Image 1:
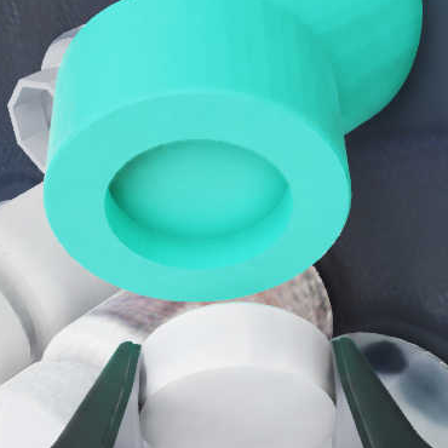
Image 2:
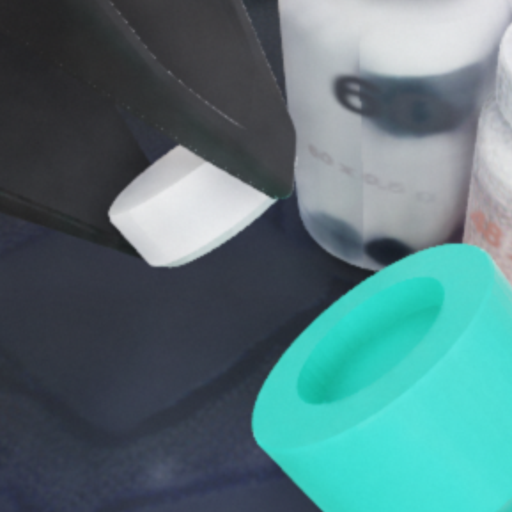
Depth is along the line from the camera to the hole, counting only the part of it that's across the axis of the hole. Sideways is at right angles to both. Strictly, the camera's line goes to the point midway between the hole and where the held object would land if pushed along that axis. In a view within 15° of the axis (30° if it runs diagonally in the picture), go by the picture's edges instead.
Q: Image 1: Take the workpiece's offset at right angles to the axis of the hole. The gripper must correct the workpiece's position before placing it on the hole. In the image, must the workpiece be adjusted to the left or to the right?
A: To the left

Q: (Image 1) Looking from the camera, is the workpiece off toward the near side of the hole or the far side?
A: Near side
